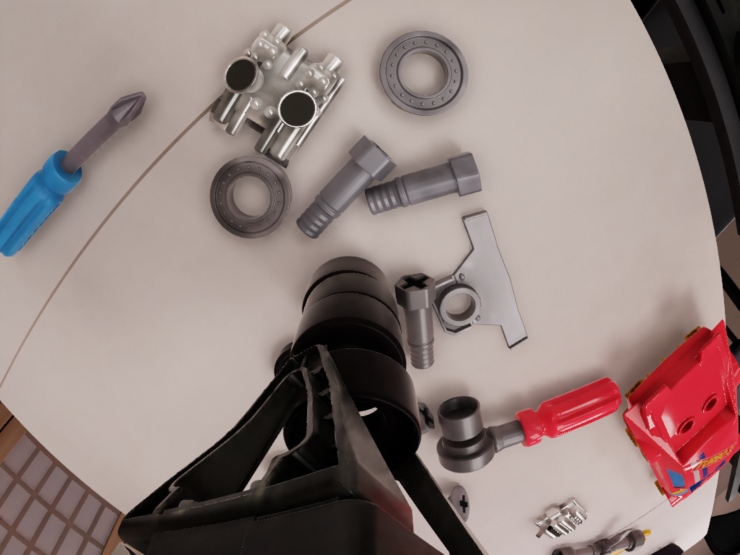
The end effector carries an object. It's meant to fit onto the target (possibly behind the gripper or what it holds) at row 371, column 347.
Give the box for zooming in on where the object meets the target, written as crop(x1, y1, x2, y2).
crop(240, 290, 480, 530)
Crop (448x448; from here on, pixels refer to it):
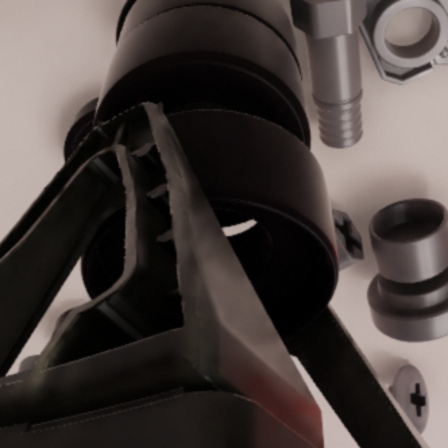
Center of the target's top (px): (201, 152)
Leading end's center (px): (211, 194)
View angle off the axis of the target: 36°
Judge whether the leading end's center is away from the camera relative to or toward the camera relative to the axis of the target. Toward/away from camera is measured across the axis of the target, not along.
Away
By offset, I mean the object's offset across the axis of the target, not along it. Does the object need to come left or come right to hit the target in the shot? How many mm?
Left, 2.3 mm
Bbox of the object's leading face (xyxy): [98, 105, 324, 265]
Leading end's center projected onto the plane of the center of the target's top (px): (212, 171)
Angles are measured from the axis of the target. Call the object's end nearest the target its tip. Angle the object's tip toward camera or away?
away
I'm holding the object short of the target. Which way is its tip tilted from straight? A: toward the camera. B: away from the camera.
A
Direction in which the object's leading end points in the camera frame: [-0.02, -0.45, 0.89]
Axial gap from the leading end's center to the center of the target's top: 7.4 mm
